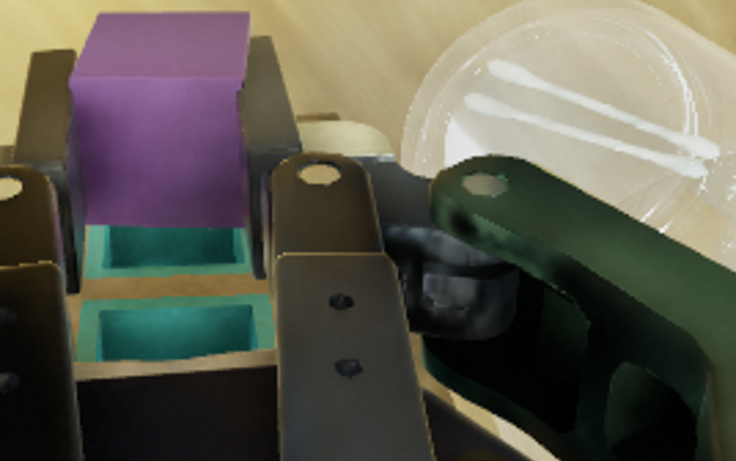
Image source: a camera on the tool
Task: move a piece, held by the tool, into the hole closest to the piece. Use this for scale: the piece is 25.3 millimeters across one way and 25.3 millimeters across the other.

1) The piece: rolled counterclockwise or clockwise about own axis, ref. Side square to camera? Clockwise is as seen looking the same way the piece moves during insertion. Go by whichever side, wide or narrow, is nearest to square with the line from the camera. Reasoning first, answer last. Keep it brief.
Across its leading end, its midline runs from (96, 183) to (249, 186)
Square to the camera, that would run from (95, 189) to (249, 180)
So it's rolled about 8° clockwise
So: clockwise
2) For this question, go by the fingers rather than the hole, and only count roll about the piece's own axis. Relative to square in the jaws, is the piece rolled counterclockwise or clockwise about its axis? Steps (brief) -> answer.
Across its leading end, its midline runs from (96, 183) to (249, 186)
Square in the fingers, that would run from (95, 189) to (249, 180)
So it's rolled about 9° clockwise
So: clockwise
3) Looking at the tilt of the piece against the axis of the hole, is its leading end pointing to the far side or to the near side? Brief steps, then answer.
Leading end at (172, 184)
20 mm back along its center line: (166, 75)
If it were straight, that would be at (168, 71)
The difference has a component of 3.3 px to the near side
At about 2.38 px/mm, that's 3.3 / 2.38 = 1.4 mm
Its rear end leans asin(1.4 / 20) = 4° that way, so its leading end points to the far side
So: far side
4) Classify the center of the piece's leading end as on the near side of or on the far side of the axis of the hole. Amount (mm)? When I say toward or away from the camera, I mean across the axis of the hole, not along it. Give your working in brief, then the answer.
Leading end at (172, 184), hole at (177, 354)
Gap along the axis ≈ 30.4 mm
Pushed straight in, it lands at (178, 338)
Its miss has a component of 15.9 px to the far side
Scale that way ≈ 3.51 px/mm
Offset = 15.9 / 3.51 = 4.5 mm
So: 4.5 mm to the far side
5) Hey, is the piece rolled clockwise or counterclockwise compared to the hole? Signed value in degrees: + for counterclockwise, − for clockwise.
-8
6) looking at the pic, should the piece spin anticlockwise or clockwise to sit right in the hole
anticlockwise
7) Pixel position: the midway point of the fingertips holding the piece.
(156, 104)
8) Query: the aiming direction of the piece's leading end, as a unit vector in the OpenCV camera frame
[0.05, 0.89, 0.45]
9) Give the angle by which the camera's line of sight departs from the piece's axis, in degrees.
58
